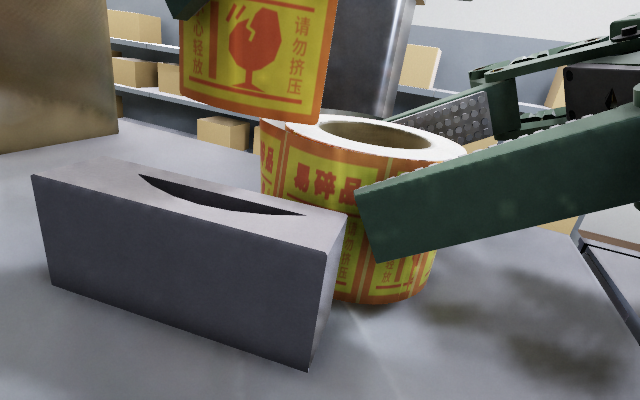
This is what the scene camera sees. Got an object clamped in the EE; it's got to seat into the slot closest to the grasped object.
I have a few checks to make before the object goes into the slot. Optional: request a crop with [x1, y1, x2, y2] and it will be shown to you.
[90, 0, 400, 310]
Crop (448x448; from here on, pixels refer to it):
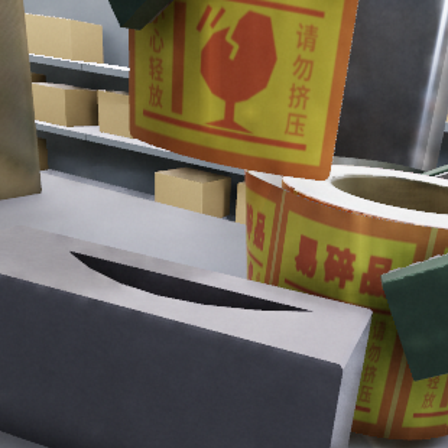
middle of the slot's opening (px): (171, 287)
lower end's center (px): (217, 160)
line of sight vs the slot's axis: 66°
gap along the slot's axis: 1.94 cm
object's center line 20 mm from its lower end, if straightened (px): (222, 66)
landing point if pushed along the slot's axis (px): (214, 240)

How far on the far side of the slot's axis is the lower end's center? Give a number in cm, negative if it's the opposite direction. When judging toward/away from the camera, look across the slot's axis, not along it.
2.94

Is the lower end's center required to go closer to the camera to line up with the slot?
yes

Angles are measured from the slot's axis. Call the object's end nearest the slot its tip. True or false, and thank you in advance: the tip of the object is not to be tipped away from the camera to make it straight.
True

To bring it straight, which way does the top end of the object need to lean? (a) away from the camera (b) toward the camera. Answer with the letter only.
a

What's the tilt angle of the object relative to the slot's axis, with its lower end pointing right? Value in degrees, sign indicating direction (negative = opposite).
-1
